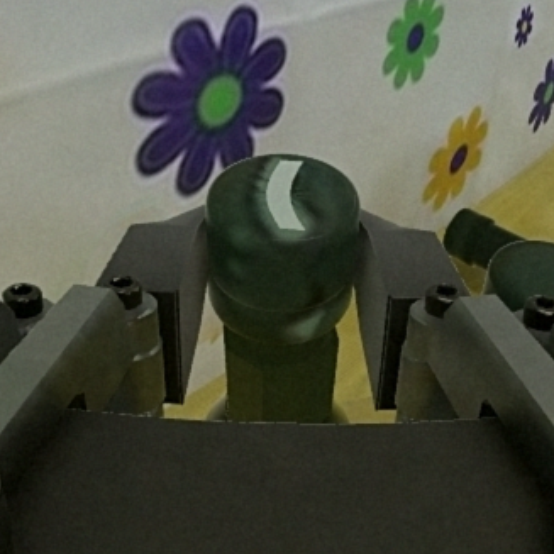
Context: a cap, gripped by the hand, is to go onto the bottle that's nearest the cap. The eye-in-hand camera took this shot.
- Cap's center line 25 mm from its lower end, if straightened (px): [281, 200]
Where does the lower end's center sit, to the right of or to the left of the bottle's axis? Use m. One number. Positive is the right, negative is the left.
-0.0001
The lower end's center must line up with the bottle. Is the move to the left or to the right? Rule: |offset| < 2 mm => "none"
none
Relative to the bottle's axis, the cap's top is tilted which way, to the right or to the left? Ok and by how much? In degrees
Right, 1 degree
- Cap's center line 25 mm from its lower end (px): [282, 207]
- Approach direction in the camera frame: [0.00, 0.90, 0.44]
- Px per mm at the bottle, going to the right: 4.6
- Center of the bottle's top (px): [279, 328]
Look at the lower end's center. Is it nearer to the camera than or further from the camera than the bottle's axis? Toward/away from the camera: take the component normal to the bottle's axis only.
Further
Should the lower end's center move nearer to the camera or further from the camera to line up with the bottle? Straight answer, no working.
Nearer
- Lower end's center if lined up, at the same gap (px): [279, 313]
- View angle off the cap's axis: 44 degrees
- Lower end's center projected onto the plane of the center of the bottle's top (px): [279, 309]
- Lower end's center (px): [279, 294]
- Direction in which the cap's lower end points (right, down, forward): [-0.01, 0.86, 0.51]
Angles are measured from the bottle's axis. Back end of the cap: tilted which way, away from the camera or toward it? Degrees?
Toward the camera, 5°
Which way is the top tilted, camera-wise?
Toward the camera.
